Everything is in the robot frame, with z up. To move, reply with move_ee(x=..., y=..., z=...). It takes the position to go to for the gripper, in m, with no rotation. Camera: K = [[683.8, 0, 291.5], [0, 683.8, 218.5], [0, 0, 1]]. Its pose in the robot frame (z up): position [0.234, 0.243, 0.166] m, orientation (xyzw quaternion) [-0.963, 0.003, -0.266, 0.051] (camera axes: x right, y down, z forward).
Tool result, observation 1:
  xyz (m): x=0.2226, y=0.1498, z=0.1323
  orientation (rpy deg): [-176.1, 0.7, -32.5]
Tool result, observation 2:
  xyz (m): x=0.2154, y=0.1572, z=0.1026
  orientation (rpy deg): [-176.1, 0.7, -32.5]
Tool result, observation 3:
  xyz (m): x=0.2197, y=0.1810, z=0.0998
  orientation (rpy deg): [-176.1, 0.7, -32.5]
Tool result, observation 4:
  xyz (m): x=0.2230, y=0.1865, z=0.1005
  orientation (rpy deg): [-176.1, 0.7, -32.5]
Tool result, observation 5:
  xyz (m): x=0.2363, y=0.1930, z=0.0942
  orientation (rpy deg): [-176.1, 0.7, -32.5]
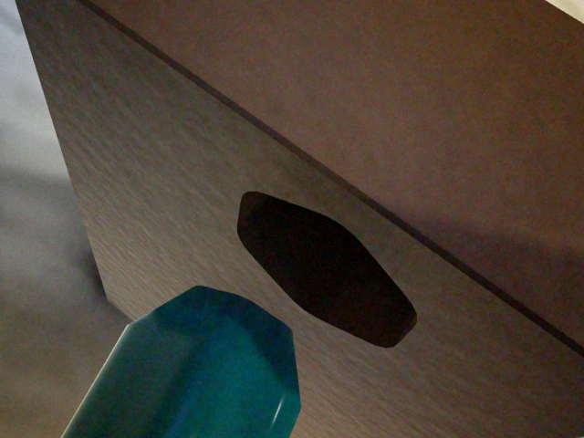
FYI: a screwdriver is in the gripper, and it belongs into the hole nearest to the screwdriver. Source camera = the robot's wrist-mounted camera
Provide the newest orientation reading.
[-176.1, 0.7, -32.5]
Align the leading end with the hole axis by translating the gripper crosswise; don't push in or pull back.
move_ee(x=0.2389, y=0.1903, z=0.0956)
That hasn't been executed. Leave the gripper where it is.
move_ee(x=0.2363, y=0.1930, z=0.0942)
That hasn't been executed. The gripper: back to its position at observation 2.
move_ee(x=0.2154, y=0.1572, z=0.1026)
